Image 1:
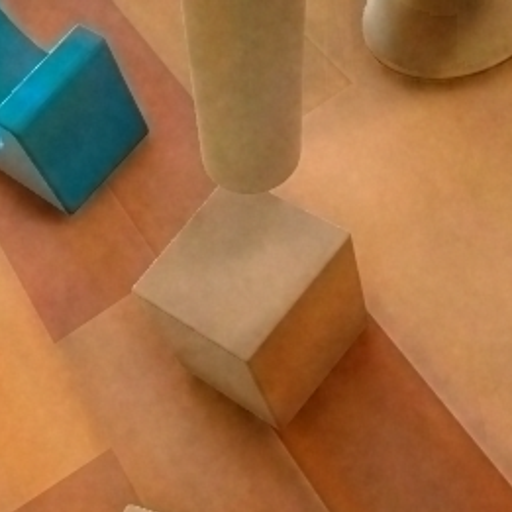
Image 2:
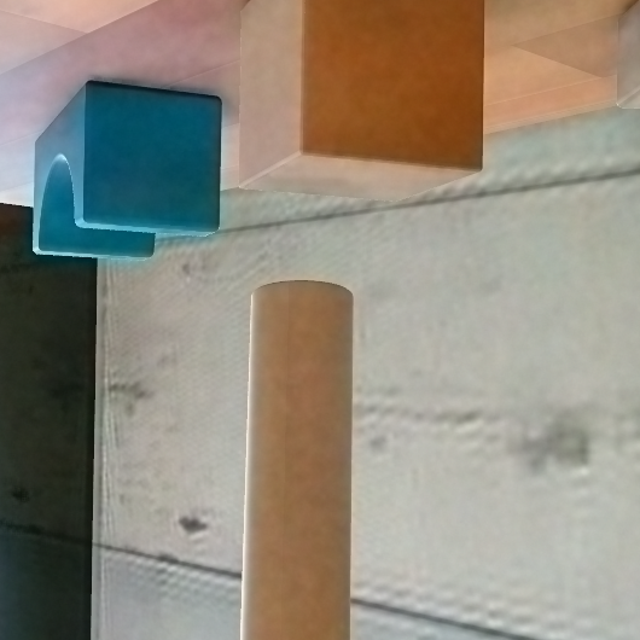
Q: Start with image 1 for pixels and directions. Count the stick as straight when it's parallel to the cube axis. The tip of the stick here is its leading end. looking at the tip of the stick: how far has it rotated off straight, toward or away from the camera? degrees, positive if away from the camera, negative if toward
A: +7°
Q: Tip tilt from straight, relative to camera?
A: 7° away from the camera.
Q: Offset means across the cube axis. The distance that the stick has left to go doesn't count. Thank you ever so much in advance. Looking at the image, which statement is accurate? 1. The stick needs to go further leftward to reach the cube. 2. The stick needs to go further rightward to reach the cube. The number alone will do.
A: 1
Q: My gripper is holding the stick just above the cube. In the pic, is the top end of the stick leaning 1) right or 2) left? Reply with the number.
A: 1
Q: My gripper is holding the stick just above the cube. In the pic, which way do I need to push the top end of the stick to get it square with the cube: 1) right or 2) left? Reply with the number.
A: 2
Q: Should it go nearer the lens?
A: Yes
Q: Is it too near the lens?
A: No
